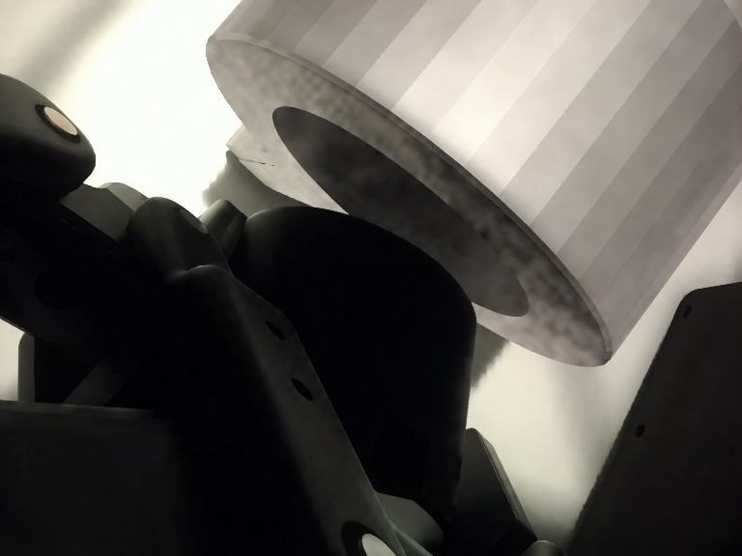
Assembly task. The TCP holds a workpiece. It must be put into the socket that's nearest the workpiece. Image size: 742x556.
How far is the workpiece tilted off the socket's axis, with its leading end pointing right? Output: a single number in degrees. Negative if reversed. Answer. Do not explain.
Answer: -12

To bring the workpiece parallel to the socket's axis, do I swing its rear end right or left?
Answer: Left

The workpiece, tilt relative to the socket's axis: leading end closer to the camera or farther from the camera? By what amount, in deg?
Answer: Farther, 20°

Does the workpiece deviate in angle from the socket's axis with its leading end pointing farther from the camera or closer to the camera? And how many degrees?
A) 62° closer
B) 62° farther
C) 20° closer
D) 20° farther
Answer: D

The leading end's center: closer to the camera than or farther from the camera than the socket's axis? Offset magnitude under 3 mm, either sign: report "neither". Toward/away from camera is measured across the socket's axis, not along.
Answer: Farther

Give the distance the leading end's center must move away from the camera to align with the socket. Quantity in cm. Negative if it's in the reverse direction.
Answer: -0.58
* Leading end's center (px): (356, 284)
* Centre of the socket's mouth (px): (396, 217)
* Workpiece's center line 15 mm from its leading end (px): (324, 353)
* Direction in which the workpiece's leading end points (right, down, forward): [0.37, -0.81, 0.45]
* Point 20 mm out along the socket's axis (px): (327, 303)
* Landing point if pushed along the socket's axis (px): (400, 229)
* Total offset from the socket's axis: 0.60 cm
